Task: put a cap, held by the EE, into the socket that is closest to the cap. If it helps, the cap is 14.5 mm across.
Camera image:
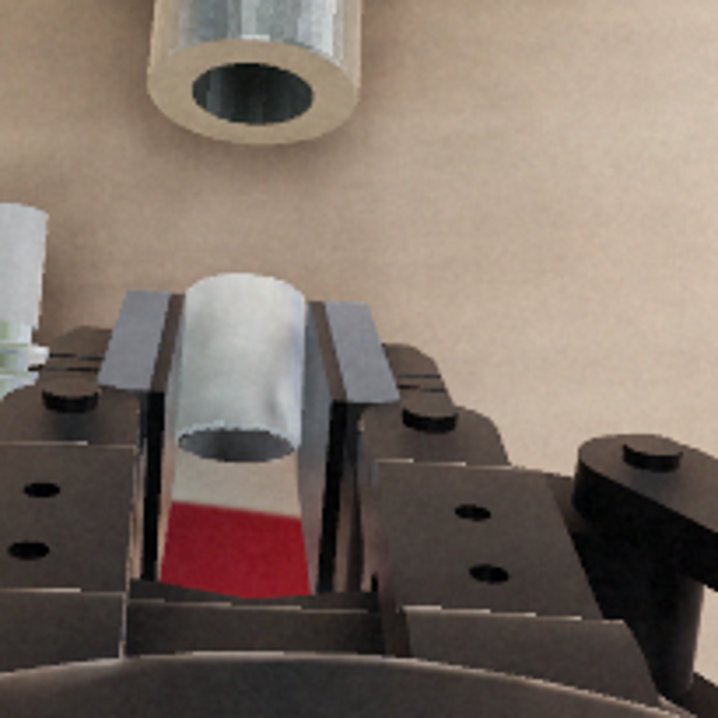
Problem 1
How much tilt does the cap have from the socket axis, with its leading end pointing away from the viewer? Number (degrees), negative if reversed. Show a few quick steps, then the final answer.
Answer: If it were straight, the cap would be seen about 68° from end-on
It's seen about 67° from end-on
Its tail end leans 68 - 67 = 1° toward the viewer, so its leading end points away from the viewer
So: 1
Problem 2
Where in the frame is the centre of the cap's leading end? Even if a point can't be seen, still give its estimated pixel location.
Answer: (245, 296)
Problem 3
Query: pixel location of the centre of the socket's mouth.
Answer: (252, 95)
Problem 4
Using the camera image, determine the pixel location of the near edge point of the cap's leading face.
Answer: (246, 271)
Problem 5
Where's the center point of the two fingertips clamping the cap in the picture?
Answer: (242, 398)
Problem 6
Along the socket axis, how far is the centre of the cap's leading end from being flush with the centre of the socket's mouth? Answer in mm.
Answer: 26.6 mm
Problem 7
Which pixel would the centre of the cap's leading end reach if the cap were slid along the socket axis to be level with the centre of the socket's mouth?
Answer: (258, 103)
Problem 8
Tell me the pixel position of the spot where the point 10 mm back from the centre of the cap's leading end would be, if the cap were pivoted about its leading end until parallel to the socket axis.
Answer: (239, 375)
